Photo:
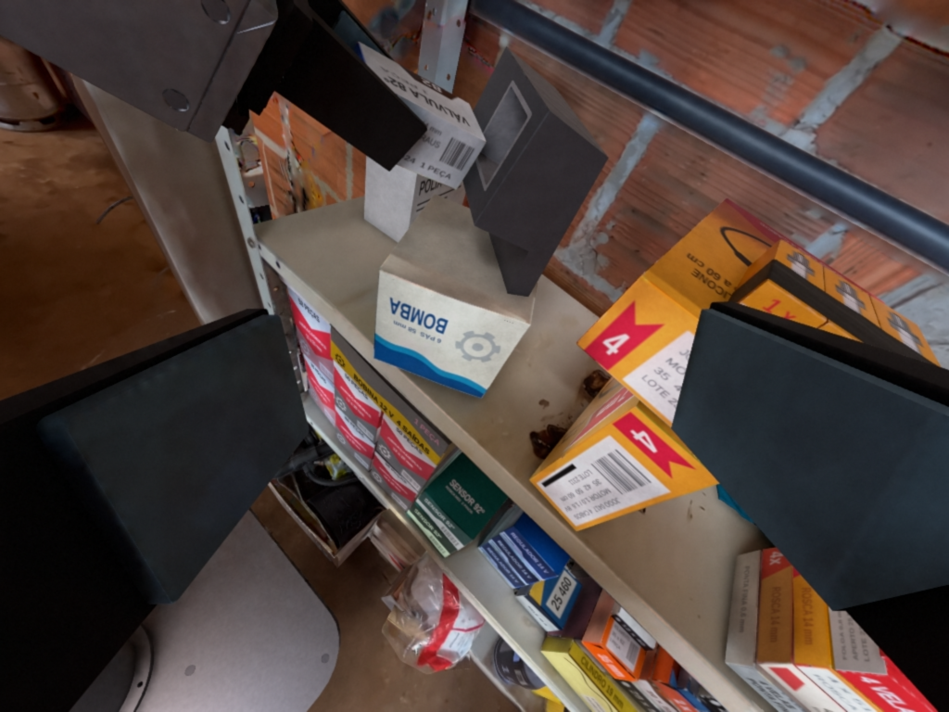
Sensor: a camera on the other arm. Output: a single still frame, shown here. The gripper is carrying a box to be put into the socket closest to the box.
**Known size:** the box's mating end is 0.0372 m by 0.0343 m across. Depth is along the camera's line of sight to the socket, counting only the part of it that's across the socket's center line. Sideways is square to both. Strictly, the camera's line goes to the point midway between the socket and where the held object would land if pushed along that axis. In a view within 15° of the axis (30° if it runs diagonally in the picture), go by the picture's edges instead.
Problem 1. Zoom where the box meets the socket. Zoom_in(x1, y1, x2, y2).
zoom_in(390, 40, 580, 230)
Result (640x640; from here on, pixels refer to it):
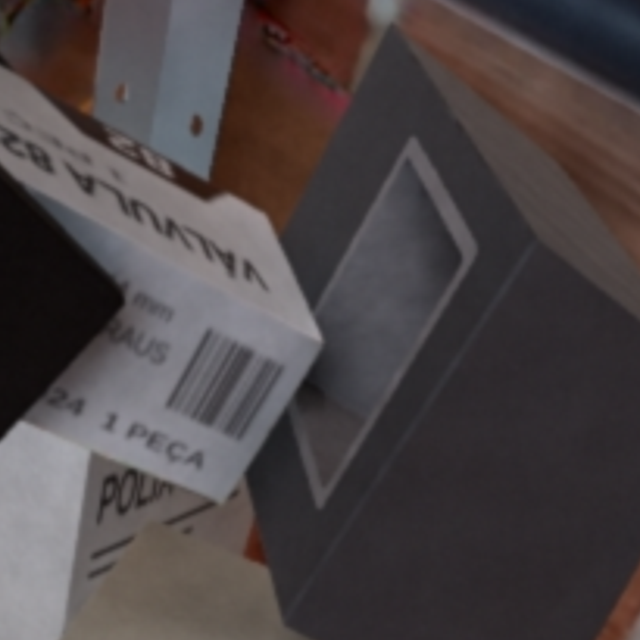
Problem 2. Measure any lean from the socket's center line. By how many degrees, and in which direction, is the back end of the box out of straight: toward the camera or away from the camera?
13.2°, toward the camera
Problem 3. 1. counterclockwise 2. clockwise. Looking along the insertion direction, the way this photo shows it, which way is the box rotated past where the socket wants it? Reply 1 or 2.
2
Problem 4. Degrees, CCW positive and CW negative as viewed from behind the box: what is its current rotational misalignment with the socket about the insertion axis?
-5.1°
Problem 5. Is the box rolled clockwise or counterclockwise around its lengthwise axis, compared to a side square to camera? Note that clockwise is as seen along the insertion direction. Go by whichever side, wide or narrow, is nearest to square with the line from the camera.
Clockwise
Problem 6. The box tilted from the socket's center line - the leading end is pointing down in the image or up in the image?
Up
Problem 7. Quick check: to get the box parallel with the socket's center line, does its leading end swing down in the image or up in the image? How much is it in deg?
Down, 2.7 degrees
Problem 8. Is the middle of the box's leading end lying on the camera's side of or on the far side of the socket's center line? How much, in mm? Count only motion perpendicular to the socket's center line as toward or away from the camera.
Far side, 25 mm
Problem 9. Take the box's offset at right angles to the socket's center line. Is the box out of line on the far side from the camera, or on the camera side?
On the far side from the camera, 25 mm.
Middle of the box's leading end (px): (245, 364)
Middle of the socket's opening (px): (365, 324)
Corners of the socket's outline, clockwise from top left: (407, 155), (468, 261), (323, 490), (285, 372)
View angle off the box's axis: 58.4 degrees
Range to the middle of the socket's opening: 22.7 cm
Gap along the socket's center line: 8 mm
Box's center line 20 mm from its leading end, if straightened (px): (149, 307)
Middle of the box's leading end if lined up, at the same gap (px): (327, 298)
